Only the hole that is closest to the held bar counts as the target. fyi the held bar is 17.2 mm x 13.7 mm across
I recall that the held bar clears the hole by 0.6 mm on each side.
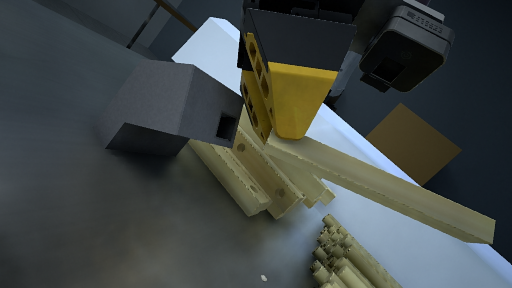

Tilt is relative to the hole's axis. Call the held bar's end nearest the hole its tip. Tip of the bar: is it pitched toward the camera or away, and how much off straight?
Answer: Toward, 23.0°

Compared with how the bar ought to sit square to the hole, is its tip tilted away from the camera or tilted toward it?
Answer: Toward it

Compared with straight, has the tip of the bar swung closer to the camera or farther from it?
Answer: closer

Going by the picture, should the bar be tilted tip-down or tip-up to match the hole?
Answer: tip-down

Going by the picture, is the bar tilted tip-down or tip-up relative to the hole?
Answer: tip-up

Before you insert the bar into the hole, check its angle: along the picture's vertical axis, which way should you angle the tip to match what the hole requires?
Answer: Down
